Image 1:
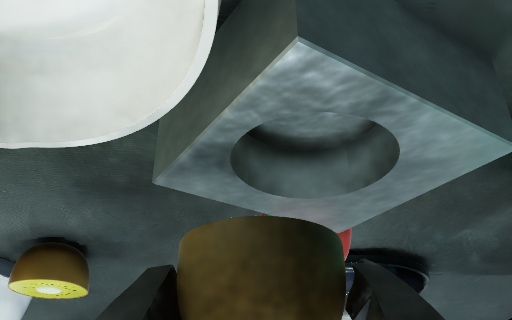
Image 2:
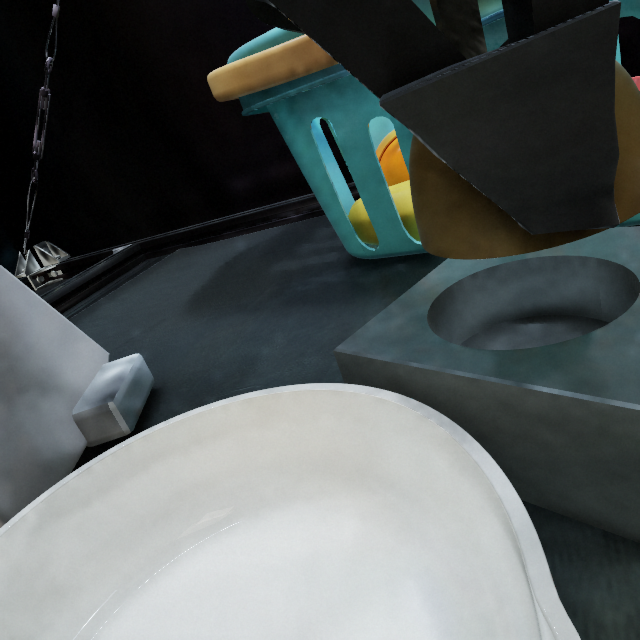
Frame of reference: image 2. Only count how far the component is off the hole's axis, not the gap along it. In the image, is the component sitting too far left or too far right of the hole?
Right
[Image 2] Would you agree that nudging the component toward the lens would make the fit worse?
Yes
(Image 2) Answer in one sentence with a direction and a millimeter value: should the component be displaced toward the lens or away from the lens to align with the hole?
It should be displaced 16.3 mm away from the lens.
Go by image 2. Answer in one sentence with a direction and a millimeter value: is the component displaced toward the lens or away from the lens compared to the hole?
It is displaced 16.3 mm toward the lens.
